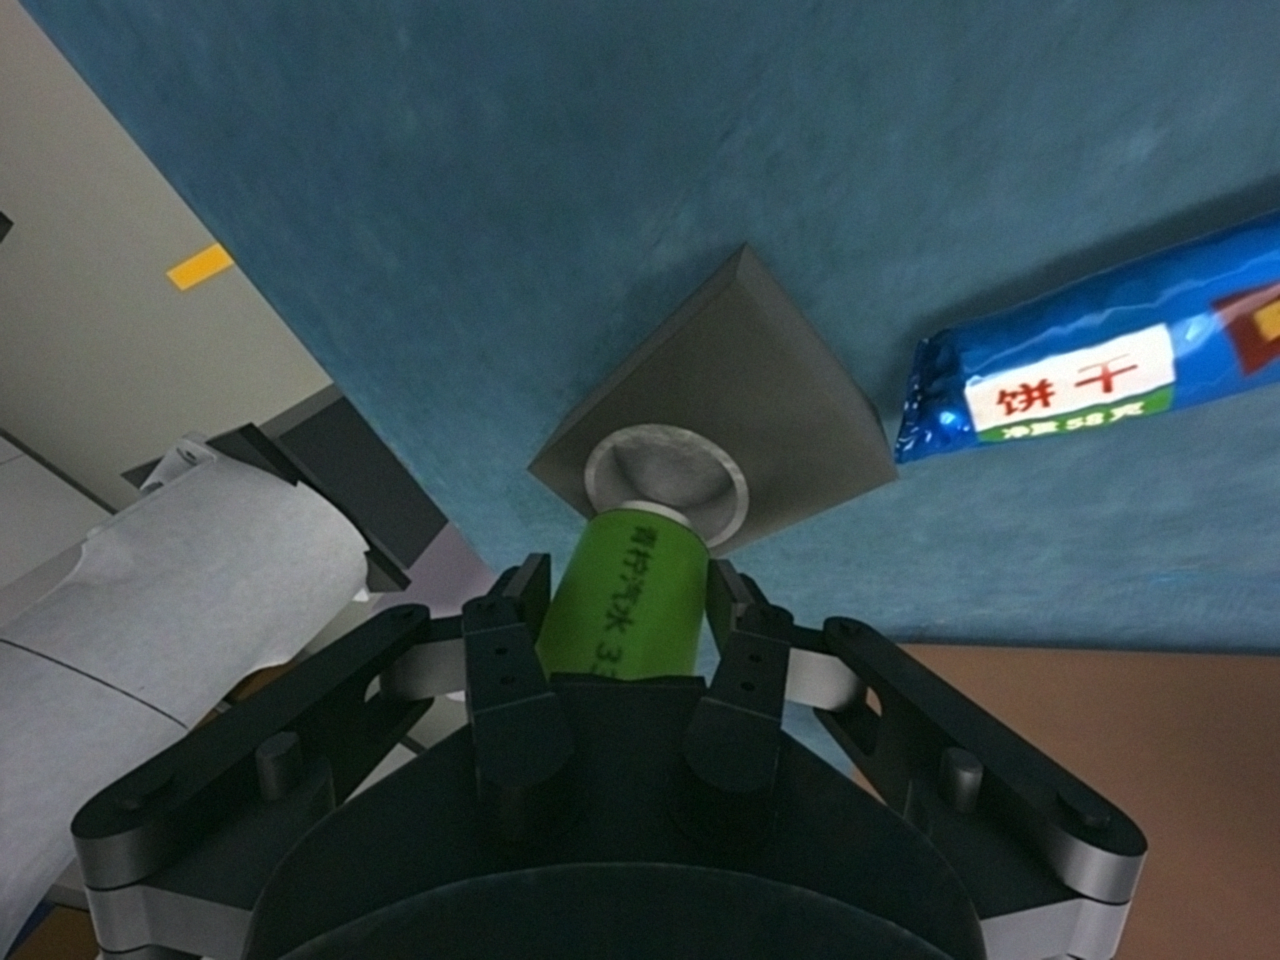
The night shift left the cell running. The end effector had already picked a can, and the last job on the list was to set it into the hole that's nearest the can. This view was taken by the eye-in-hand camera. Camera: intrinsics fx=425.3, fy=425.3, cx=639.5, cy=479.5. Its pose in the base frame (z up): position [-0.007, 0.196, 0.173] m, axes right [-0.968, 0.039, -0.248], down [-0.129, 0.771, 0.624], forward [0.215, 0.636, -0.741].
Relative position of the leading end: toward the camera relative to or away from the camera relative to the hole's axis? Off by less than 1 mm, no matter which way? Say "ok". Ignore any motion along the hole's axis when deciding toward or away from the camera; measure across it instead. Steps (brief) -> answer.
Leading end at [648, 539], hole at [663, 495]
Gap along the axis ≈ 6.5 mm
Pushed straight in, it lands at [652, 528]
Its miss has a component of 35.0 px away from the camera
Scale that way ≈ 1.67 px/mm
Offset = 35.0 / 1.67 = 21.0 mm
=> Away
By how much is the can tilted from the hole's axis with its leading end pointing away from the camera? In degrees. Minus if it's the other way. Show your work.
Leading end at [648, 539]
50 mm back along its center line: [615, 653]
If it were straight, that would be at [614, 647]
The difference has a component of 6.4 px away from the camera
At about 1.39 px/mm, that's 6.4 / 1.39 = 4.6 mm
Its tail end leans asin(4.6 / 50) = 5° that way, so its leading end points toward the camera
=> -5
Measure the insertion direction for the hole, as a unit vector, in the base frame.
[0.00, 0.00, -1.00]
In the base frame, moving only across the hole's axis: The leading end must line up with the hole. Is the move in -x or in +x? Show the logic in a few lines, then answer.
Move right ≈ 0.1 mm, along [-0.97, 0.23, 0.00]
Move away from the camera ≈ -21.0 mm, along [0.23, 0.97, 0.00]
x: 0.1 × -0.97 + -21.0 × 0.23 = -4.9 mm
=> -x
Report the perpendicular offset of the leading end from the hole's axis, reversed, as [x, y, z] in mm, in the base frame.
[-5.0, -20.4, 0.0]
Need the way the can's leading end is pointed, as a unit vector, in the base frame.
[0.00, -0.10, -1.00]
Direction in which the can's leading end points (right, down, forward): [0.24, -0.69, 0.68]
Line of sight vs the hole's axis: 43 deg
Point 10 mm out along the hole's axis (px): [657, 512]
